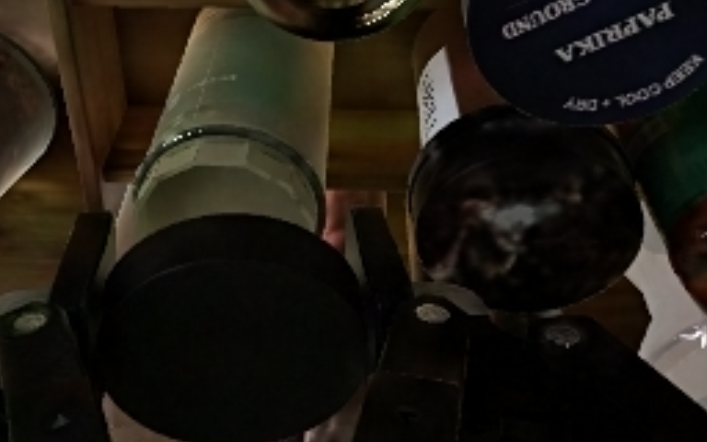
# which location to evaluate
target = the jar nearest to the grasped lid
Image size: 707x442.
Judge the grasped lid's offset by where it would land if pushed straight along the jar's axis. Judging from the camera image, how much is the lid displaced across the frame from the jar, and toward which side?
5.0 mm toward the right
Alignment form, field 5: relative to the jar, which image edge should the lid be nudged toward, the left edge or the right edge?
Left edge
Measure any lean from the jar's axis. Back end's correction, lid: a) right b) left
b
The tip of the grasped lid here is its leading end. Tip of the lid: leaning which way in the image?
Left
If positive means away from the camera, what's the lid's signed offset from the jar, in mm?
-14.0 mm
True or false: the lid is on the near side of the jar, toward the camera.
True
